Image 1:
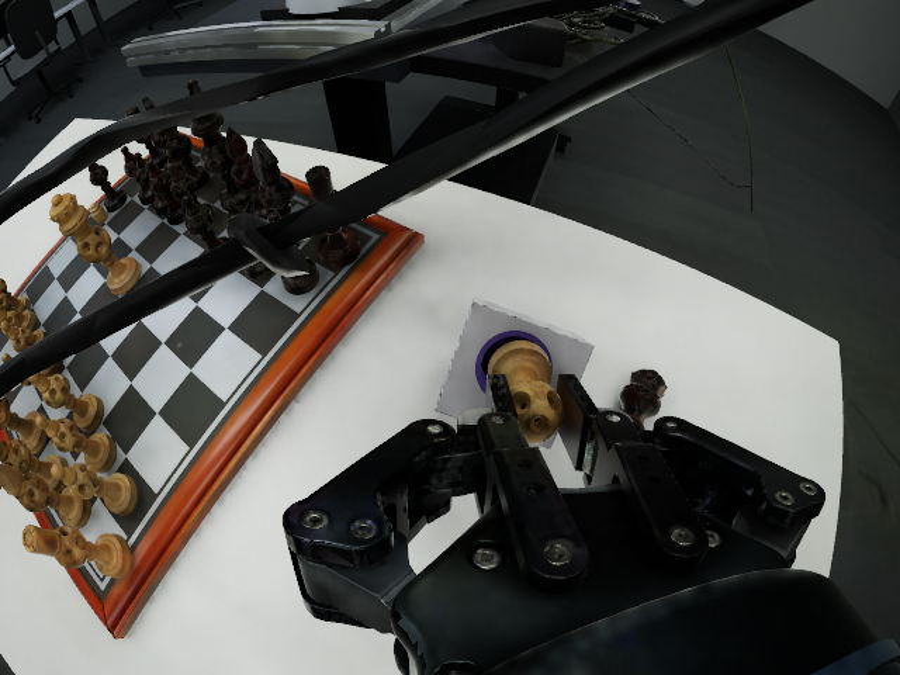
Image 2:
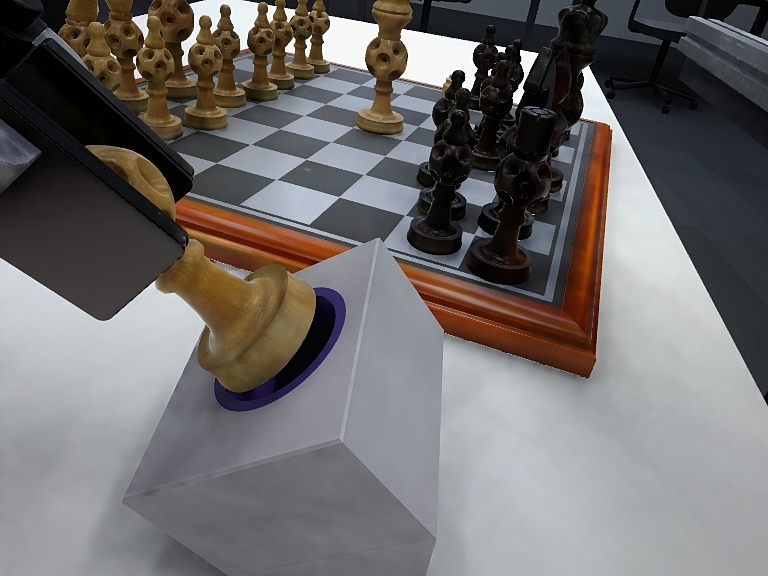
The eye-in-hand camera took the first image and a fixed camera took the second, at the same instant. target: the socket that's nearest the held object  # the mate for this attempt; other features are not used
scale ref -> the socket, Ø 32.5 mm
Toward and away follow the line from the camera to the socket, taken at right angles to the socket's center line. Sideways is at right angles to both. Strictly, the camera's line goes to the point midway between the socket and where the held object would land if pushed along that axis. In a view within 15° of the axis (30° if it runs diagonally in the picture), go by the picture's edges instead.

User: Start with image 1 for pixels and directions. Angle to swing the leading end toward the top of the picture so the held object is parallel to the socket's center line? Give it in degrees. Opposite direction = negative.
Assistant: -9

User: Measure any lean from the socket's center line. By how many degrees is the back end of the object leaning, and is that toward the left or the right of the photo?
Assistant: 3°, toward the right.

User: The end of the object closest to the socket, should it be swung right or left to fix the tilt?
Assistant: It should be swung right.

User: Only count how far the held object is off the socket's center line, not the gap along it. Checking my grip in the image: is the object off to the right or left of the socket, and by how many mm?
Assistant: Right, 2.0 mm

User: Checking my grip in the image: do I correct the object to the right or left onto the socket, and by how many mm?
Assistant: Left, 2.0 mm

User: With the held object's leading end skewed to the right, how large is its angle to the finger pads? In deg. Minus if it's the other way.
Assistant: +1
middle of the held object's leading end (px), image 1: (518, 369)
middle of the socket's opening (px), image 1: (514, 369)
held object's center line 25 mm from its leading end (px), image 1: (526, 391)
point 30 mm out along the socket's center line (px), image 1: (519, 385)
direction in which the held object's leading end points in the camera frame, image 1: [0.01, -0.31, 0.95]
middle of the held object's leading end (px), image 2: (270, 336)
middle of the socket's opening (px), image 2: (278, 344)
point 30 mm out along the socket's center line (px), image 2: (195, 255)
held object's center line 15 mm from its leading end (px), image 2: (221, 300)
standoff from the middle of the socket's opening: 4.2 mm
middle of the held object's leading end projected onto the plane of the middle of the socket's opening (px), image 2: (281, 348)
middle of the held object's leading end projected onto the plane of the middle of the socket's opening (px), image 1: (518, 367)

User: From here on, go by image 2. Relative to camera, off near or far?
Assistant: Near

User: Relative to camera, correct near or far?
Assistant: Far
